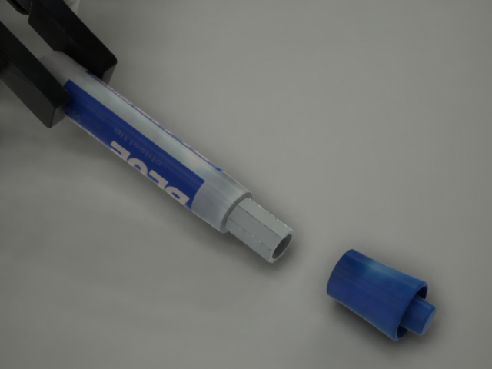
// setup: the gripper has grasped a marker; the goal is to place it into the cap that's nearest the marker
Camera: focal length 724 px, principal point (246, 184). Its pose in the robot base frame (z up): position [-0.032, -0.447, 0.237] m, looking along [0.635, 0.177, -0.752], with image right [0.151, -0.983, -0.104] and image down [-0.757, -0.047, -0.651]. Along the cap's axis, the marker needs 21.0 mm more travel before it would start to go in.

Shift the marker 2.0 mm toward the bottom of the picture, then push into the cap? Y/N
No. That move goes the wrong way. Swing the marker's rear end 7° toward the bottom of the picture and 8° away from the viewer, pivoting on its leading end. Move the marker 2.0 mm toward the top of the picture. Then guide it straight in.

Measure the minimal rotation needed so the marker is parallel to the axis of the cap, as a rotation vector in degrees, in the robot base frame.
[-9, 5, 3]

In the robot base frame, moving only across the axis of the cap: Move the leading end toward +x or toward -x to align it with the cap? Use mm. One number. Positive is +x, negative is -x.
1.3

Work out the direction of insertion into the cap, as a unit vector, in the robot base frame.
[-0.49, -0.87, 0.00]

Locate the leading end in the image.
(281, 246)

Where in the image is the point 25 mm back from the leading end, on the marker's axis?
(222, 201)

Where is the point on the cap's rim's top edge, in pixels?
(353, 251)

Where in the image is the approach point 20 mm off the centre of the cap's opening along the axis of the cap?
(287, 242)

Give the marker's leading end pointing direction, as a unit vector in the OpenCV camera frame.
[0.76, 0.55, -0.35]

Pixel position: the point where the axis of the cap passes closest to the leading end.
(284, 240)
